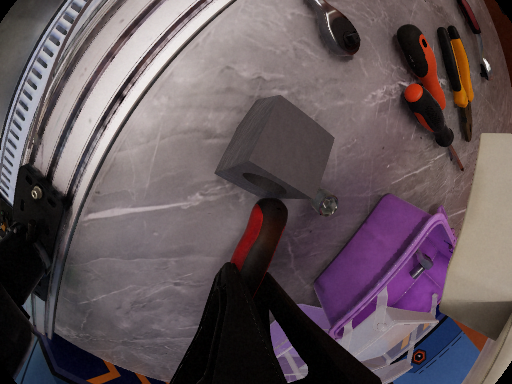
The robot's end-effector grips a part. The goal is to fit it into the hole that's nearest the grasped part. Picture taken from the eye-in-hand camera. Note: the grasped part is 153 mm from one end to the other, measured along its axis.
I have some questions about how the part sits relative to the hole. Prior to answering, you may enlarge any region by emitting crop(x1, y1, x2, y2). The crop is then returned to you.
crop(190, 120, 370, 300)
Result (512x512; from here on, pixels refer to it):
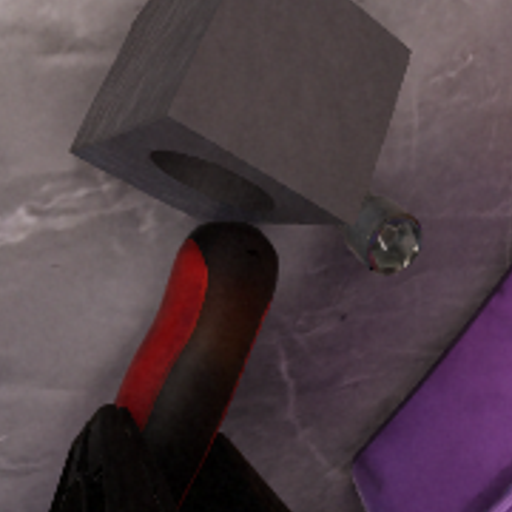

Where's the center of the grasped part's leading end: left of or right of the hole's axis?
right

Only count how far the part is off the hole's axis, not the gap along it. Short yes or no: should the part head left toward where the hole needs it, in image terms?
Yes

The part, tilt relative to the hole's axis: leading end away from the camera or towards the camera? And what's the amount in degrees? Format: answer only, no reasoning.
3° away

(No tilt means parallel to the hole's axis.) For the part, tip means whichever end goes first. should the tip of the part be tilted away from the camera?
no

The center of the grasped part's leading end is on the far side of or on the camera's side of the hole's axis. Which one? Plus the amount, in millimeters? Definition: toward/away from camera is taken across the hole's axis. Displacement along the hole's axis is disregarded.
7.2 mm to the far side

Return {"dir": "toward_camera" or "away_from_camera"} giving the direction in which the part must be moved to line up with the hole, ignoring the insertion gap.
{"dir": "toward_camera"}

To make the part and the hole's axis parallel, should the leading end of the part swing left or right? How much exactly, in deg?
0°
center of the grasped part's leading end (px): [244, 227]
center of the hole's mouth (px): [212, 182]
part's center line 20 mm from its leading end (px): [204, 324]
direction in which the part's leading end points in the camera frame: [0.38, -0.89, 0.25]
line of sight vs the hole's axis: 76°
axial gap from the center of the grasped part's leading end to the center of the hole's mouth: 4.0 mm
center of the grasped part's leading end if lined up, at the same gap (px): [203, 202]
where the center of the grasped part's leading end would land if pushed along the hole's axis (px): [252, 208]
